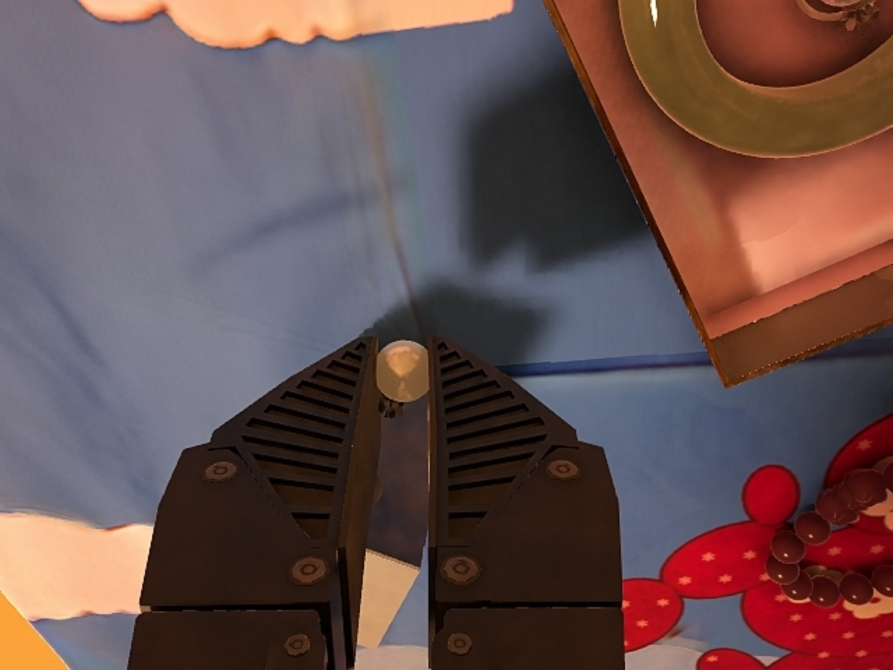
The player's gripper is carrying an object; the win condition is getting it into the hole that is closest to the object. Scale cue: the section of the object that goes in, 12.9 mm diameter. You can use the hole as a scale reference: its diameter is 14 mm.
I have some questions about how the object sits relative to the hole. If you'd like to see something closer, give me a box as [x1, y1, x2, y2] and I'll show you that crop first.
[260, 290, 500, 530]
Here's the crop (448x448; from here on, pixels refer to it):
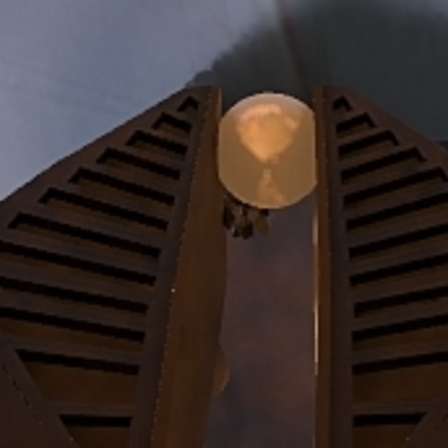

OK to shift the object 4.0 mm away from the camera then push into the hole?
No. That move goes the wrong way. Swing the object's rear end 5° away from the camera, pivoting on its leading end. Move the object 4.0 mm toward the camera. Then slide it straight in.

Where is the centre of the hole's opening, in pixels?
(177, 360)

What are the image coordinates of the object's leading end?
(234, 235)

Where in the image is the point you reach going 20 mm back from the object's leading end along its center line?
(283, 120)

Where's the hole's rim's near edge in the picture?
(160, 398)

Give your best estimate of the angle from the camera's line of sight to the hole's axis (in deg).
45°

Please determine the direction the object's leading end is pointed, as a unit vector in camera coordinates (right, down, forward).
[-0.33, 0.74, 0.59]

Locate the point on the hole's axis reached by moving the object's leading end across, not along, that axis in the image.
(223, 254)

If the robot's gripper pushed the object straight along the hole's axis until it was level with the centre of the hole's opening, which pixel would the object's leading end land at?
(188, 341)
